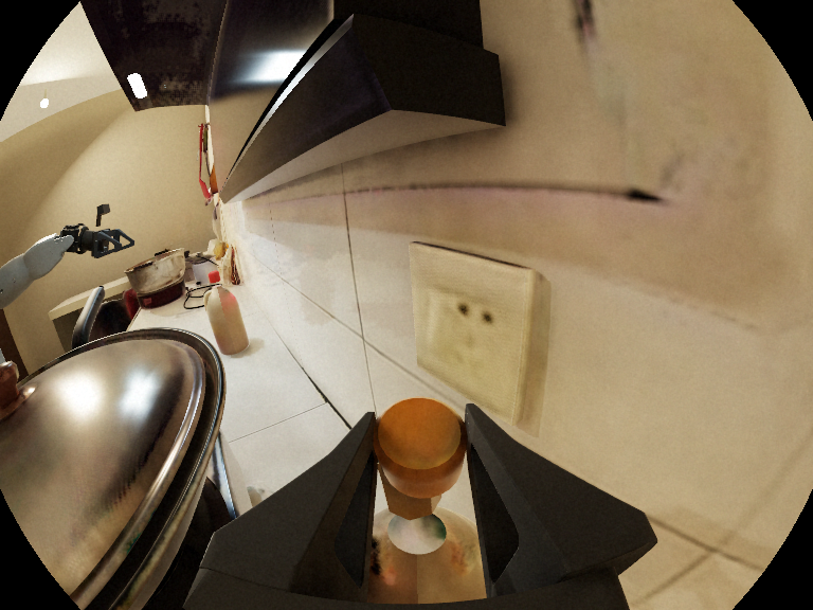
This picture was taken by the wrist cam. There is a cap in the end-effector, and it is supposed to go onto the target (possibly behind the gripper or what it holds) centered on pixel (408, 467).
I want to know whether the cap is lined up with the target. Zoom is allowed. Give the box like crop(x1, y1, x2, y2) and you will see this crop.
crop(340, 370, 520, 550)
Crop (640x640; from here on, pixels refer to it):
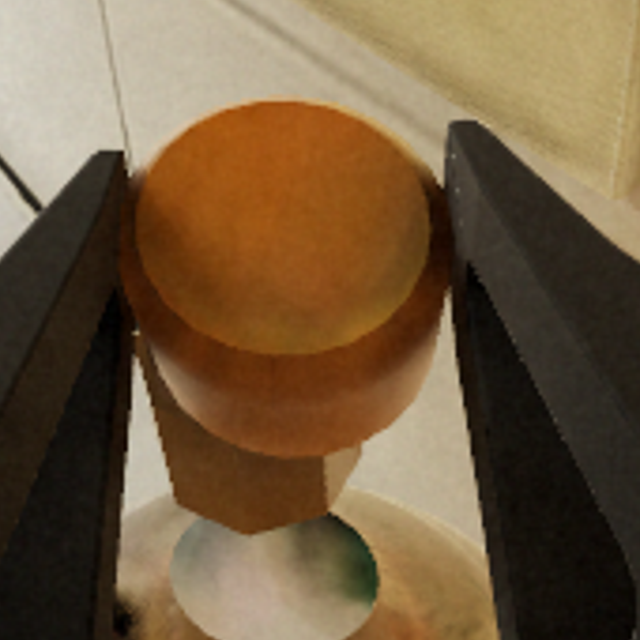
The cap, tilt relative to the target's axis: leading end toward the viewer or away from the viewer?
Away
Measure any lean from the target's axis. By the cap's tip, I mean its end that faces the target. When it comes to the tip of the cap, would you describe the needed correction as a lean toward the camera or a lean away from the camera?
Toward
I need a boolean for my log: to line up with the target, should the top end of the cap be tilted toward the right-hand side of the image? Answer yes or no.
no
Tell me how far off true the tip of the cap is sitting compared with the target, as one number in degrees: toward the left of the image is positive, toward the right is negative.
2°
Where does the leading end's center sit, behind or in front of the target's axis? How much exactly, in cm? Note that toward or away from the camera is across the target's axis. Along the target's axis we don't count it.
0.31 cm in front
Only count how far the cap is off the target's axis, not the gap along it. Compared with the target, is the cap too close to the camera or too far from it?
Too close
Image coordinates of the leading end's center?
[294, 325]
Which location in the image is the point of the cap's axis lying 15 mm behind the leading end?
[296, 276]
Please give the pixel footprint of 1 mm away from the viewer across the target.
6.1
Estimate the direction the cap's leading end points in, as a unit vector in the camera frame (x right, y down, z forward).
[0.02, 0.77, 0.64]
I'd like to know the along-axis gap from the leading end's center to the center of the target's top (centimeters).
0.70
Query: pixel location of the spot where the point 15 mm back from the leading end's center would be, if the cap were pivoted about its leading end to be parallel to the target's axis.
[287, 242]
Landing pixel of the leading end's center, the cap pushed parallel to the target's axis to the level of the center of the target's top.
[296, 360]
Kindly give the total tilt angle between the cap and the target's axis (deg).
18
